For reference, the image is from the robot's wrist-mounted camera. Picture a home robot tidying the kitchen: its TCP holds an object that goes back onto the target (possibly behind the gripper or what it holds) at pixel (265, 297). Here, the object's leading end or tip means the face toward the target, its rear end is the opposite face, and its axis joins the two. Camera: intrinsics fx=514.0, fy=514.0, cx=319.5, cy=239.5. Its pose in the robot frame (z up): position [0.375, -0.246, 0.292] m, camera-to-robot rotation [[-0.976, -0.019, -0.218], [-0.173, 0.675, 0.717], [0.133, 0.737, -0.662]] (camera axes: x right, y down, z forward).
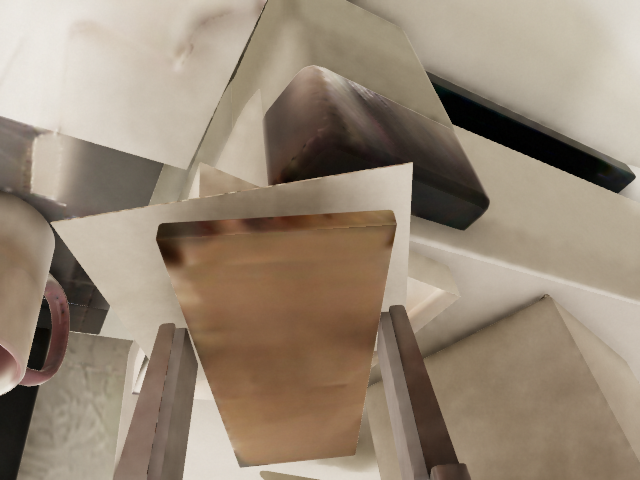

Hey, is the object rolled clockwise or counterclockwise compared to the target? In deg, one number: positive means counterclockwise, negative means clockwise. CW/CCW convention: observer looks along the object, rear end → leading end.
-5
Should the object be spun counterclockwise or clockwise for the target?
Counterclockwise
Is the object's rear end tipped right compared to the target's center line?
No
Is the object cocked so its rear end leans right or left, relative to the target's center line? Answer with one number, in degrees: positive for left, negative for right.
3
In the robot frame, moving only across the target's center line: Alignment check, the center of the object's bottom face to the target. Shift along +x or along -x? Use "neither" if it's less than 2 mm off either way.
+x
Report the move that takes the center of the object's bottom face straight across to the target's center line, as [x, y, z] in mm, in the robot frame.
[7.9, -6.1, 0.0]
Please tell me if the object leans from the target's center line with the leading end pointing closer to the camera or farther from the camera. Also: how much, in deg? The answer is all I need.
Farther, 1°
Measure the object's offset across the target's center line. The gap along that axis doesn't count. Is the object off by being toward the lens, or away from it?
Away from the lens, 7 mm.
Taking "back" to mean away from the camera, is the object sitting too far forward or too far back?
too far back
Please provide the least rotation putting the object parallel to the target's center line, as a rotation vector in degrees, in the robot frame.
[-1, -4, 0]
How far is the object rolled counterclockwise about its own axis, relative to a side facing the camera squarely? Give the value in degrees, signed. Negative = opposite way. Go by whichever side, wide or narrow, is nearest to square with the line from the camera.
2
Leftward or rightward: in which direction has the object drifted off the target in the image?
Rightward
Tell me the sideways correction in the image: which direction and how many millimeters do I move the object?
Left, 7 mm
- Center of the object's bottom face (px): (292, 368)
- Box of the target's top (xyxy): [48, 162, 413, 386]
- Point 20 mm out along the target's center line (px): (269, 348)
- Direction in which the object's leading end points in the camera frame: [-0.07, -0.73, 0.68]
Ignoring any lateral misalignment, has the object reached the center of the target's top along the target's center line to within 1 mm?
No
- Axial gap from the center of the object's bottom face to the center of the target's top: 24 mm
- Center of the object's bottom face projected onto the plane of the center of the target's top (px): (285, 307)
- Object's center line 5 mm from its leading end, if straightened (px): (293, 382)
